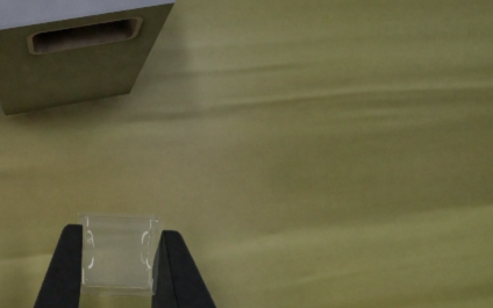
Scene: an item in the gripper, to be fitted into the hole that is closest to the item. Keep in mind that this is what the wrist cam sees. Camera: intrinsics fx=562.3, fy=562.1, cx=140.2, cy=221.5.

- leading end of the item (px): (120, 215)
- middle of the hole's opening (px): (84, 36)
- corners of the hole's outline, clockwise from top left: (31, 34), (139, 17), (131, 38), (34, 54)
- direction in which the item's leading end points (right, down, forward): [0.06, -0.99, -0.14]
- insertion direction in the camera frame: [-0.21, -0.98, 0.00]
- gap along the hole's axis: 36 mm
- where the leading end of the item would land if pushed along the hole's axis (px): (83, 38)
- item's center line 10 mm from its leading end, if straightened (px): (131, 264)
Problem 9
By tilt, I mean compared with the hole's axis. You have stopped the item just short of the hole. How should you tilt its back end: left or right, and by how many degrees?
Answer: Right, 15°
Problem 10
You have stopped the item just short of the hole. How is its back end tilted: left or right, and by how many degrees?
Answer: Left, 15°
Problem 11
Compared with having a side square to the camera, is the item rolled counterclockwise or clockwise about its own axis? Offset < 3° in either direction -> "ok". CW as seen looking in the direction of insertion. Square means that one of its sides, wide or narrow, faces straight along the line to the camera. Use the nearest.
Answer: clockwise
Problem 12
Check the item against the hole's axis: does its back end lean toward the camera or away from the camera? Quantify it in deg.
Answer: away, 8°
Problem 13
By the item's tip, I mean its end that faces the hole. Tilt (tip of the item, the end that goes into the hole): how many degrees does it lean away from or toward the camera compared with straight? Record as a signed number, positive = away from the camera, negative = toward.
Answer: -8°
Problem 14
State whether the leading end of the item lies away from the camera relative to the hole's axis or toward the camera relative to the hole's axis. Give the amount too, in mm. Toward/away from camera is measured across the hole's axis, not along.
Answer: away, 1 mm
